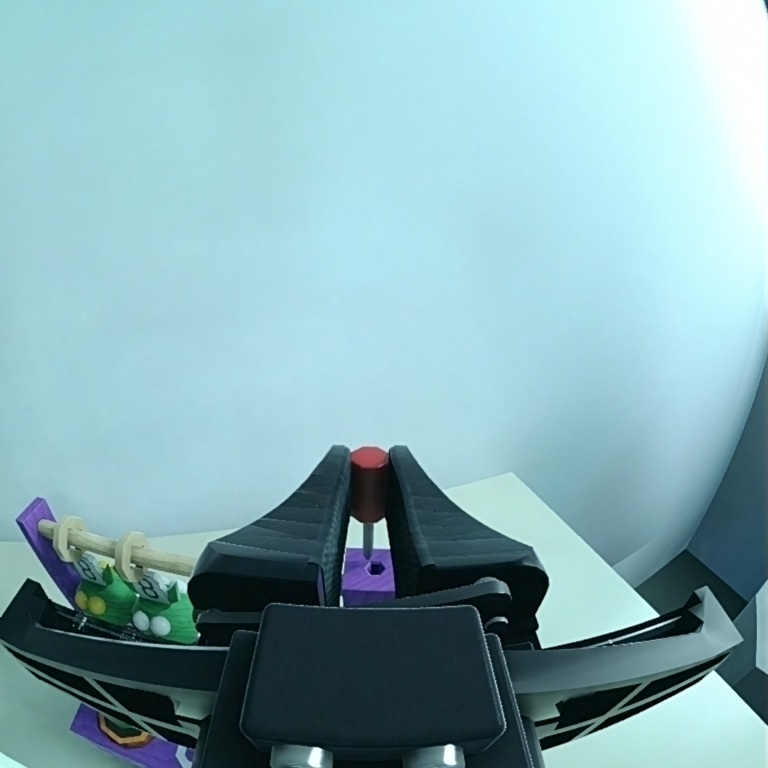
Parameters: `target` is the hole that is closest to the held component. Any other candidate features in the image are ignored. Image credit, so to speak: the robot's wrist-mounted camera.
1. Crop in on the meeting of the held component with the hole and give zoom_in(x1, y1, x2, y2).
zoom_in(320, 490, 430, 600)
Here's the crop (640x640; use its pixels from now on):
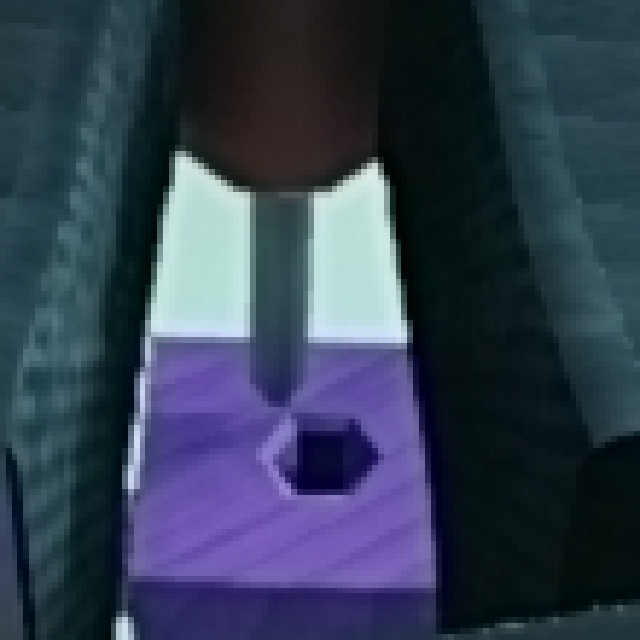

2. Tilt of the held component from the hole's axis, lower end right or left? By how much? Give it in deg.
Left, 1.0 deg

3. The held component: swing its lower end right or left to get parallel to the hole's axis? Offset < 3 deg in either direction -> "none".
none

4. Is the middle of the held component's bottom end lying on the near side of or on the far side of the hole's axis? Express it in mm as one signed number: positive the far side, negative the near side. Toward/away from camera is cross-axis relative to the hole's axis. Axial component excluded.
2.9

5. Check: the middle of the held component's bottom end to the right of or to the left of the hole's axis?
Left

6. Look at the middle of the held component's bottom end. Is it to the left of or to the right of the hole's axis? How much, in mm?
Left, 2.7 mm
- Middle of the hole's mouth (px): (319, 455)
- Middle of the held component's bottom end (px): (278, 397)
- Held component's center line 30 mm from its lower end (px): (284, 56)
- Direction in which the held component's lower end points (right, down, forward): [-0.04, 0.93, 0.37]
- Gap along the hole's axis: 2.7 mm
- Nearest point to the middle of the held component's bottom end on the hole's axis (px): (319, 429)
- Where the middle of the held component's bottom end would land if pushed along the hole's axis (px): (278, 423)
